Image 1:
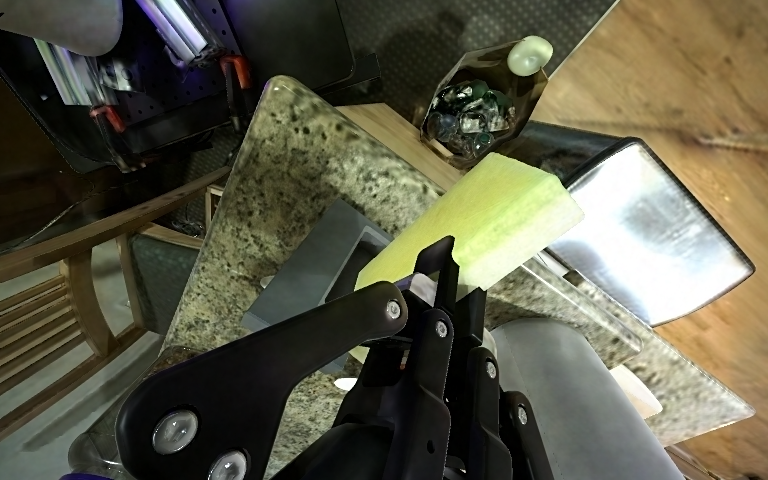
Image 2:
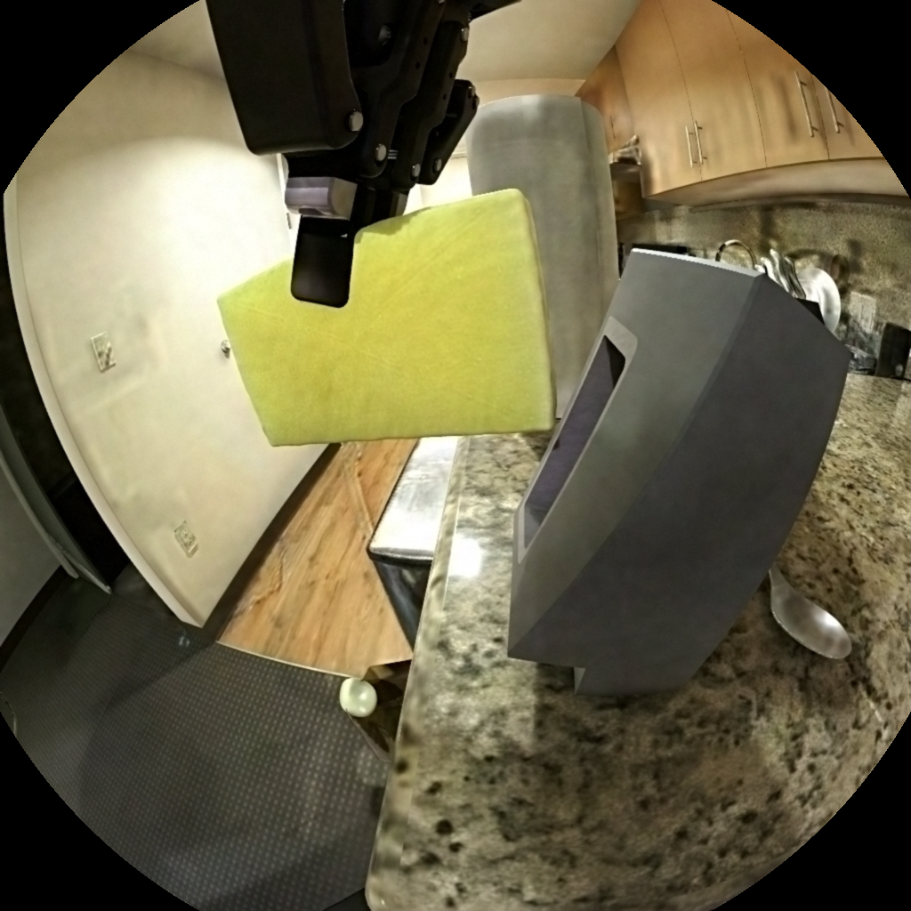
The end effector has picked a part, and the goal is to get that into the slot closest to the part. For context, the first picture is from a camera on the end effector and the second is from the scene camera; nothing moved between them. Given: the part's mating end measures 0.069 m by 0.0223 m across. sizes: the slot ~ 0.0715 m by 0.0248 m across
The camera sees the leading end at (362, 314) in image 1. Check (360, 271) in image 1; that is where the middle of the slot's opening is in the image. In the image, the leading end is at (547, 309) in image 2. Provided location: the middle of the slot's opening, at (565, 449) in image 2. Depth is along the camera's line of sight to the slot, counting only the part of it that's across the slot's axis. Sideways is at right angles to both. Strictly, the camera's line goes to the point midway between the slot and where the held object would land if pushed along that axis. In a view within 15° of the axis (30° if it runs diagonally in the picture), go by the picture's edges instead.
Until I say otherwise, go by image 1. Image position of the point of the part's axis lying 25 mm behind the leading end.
(391, 289)
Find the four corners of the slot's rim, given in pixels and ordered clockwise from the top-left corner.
(365, 230), (389, 247), (354, 322), (322, 302)
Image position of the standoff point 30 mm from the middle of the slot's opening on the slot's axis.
(380, 254)
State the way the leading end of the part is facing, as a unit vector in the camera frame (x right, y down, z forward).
[-0.69, 0.64, 0.33]
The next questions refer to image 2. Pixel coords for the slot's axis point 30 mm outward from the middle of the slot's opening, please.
(473, 421)
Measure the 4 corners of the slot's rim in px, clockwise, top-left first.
(604, 334), (627, 360), (524, 552), (524, 504)
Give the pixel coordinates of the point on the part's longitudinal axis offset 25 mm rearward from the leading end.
(463, 319)
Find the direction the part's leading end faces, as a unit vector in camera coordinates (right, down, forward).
[0.95, -0.03, -0.32]
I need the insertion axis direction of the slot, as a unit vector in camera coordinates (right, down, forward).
[0.96, 0.29, 0.03]
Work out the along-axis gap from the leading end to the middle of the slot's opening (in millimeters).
19.5
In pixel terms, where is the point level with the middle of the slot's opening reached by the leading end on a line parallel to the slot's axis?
(608, 333)
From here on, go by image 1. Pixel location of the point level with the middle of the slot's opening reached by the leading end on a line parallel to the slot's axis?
(349, 321)
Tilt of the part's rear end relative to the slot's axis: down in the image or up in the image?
up
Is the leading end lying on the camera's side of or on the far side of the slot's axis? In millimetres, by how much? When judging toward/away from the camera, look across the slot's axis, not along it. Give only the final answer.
29.9 mm to the camera's side
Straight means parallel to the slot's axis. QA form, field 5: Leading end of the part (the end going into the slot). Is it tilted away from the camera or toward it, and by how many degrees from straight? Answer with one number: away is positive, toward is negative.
-27°
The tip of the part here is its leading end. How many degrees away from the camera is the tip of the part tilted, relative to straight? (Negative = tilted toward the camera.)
-27°
